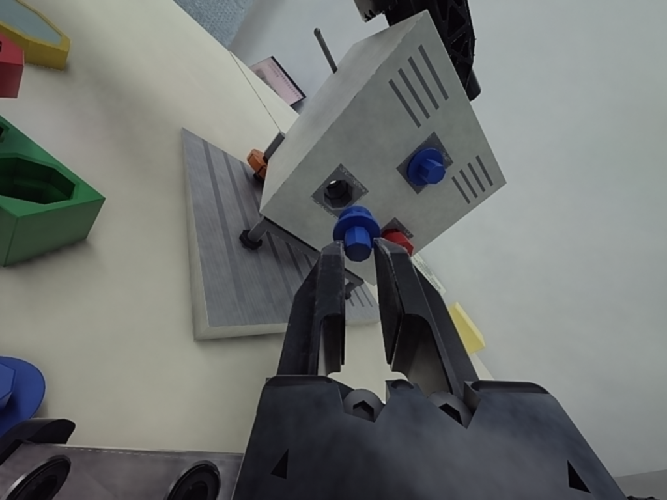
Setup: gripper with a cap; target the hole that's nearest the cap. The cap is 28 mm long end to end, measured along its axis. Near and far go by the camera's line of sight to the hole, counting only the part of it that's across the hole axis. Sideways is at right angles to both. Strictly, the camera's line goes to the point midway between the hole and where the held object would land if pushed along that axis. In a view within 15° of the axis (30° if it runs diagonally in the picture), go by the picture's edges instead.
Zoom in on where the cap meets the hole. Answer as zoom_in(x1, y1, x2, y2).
zoom_in(280, 160, 400, 280)
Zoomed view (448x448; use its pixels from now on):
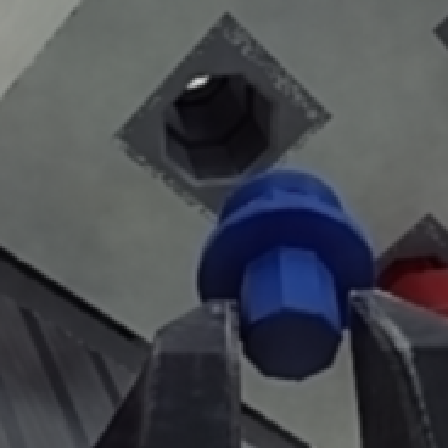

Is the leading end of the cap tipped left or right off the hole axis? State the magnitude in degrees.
11° right

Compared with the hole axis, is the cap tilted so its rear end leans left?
yes

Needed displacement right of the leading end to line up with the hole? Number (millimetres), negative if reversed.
-2

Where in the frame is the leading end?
[279, 219]

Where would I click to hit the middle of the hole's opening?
[220, 131]

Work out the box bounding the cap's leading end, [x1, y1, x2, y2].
[219, 165, 340, 268]

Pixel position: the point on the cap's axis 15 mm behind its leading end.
[285, 281]

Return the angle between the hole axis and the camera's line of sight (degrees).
27

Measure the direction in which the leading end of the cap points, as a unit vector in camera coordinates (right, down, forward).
[0.02, -0.64, 0.77]

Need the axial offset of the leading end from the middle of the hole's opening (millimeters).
32

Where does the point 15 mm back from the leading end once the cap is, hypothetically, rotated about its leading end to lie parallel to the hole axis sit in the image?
[308, 277]

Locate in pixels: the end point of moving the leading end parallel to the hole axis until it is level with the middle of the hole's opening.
[233, 127]

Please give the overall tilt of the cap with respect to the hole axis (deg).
11
